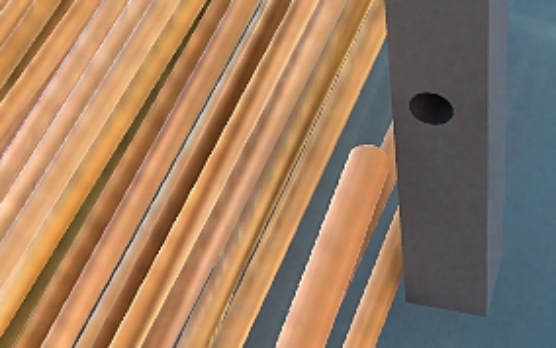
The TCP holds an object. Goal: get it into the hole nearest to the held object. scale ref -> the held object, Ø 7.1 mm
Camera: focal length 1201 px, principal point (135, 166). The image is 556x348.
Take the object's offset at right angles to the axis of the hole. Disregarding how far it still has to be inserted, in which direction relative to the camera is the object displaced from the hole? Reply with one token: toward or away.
away
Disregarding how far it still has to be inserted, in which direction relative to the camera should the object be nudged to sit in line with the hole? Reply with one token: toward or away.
toward
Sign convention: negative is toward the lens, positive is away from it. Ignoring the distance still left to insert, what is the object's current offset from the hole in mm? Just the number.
2.1
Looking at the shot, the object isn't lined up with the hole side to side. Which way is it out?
Left
